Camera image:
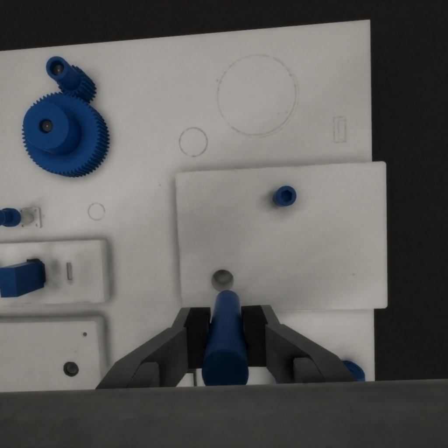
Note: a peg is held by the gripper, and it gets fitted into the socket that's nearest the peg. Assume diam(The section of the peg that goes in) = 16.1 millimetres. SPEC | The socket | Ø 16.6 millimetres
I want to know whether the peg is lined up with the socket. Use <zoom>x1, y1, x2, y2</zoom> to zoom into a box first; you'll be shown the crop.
<zoom>170, 230, 330, 390</zoom>
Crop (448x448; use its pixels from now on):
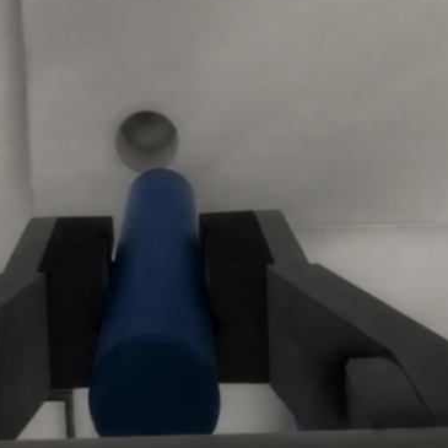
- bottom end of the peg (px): (161, 202)
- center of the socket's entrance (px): (147, 142)
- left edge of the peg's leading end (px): (126, 199)
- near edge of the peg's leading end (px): (163, 167)
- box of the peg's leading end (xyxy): [126, 167, 195, 237]
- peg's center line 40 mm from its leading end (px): (157, 336)
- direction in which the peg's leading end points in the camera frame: [0.04, 0.01, 1.00]
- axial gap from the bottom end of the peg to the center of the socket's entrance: 14.8 mm
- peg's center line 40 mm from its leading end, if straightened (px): (157, 349)
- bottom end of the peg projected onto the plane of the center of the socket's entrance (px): (161, 172)

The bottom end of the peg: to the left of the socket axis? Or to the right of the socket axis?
right

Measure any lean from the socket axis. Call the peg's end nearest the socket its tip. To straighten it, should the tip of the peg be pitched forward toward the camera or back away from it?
The tip should be pitched forward toward the camera.

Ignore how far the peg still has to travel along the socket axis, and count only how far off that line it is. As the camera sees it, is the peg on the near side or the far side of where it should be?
the far side

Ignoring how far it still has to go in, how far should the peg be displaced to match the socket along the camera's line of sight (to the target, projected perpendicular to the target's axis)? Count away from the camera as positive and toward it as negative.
-7.9 mm
